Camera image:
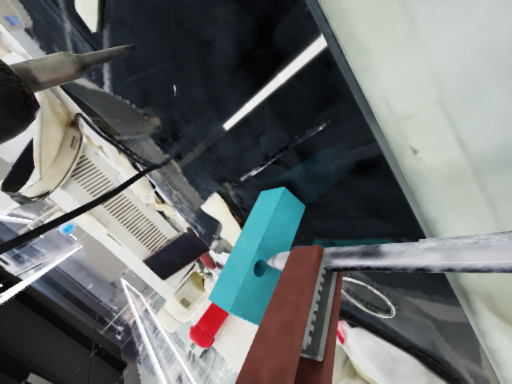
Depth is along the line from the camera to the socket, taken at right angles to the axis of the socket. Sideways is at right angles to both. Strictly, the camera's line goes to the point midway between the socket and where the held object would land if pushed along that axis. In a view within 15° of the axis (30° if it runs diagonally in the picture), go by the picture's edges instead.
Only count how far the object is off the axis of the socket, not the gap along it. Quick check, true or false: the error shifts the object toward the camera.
False

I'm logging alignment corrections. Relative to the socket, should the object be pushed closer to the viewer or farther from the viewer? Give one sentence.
It should be pushed closer to the viewer.

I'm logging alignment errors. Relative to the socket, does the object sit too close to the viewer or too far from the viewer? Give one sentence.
It sits too far from the viewer.

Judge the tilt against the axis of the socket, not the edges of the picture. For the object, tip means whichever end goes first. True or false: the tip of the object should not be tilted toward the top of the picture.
False

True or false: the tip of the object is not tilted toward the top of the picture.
True

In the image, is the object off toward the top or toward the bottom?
Top

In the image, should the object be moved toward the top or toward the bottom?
Bottom
